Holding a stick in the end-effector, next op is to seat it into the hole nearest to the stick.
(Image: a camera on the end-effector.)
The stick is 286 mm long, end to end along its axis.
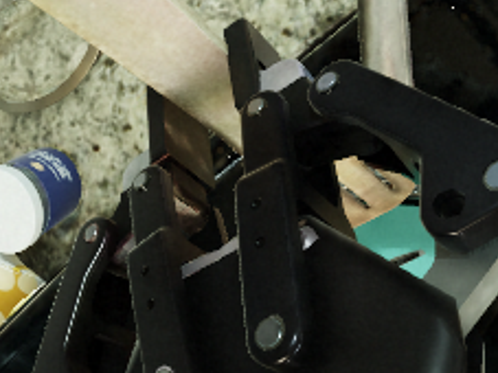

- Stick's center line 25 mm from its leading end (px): (355, 197)
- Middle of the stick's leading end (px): (377, 214)
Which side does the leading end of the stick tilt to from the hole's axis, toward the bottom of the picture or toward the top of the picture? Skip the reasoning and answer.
Down
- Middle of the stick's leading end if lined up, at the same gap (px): (349, 264)
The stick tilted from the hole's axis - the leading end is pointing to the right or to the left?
Right
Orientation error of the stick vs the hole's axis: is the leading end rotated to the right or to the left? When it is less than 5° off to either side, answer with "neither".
Right
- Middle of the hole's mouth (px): (377, 270)
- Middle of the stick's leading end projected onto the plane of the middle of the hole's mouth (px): (399, 232)
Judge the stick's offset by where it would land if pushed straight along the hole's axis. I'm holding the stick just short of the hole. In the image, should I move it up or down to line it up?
down
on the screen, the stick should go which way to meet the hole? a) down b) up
a
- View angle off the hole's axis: 9°
